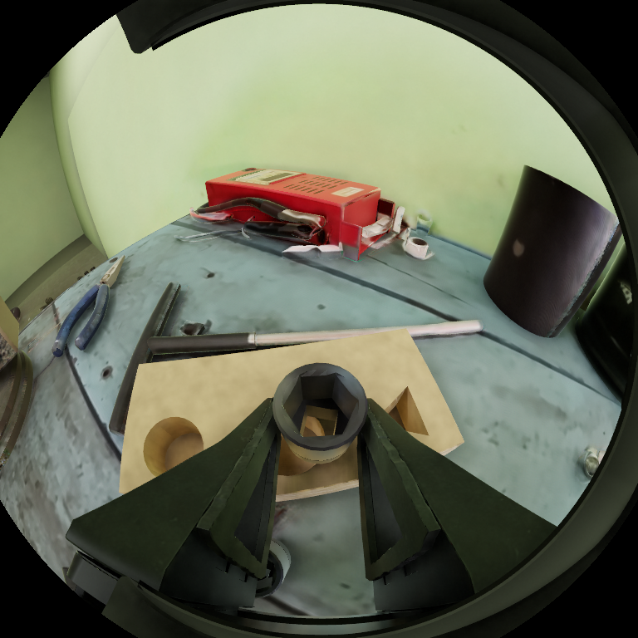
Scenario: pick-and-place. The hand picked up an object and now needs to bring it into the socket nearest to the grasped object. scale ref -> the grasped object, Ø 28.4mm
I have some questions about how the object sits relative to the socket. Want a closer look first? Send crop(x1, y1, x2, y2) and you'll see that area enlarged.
crop(210, 320, 410, 520)
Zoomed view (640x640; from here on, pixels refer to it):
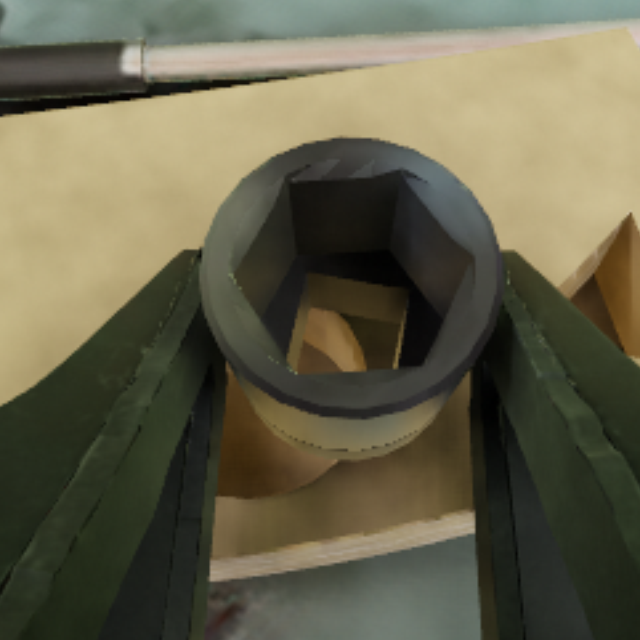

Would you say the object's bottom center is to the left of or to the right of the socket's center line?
right

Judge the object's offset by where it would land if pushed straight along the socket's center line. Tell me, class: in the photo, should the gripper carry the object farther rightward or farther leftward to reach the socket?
It should carry it farther leftward.

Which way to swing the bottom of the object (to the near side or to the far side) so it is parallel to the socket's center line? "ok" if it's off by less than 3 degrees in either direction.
near side

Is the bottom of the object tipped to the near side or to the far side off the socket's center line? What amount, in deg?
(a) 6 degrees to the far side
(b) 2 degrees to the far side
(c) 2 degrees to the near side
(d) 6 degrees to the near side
a

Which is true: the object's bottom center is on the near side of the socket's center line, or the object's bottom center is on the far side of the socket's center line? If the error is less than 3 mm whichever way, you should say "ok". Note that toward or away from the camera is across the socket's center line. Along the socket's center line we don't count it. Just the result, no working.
ok

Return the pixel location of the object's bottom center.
(346, 359)

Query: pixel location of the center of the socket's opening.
(246, 382)

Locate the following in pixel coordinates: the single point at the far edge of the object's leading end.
(333, 262)

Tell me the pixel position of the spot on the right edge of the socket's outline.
(367, 370)

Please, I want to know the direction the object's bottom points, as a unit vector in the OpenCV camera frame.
[-0.01, 0.63, 0.78]

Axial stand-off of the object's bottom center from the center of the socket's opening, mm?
4 mm

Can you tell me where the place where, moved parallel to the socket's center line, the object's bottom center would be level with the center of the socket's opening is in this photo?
(346, 369)

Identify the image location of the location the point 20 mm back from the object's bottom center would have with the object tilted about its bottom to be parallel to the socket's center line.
(350, 301)
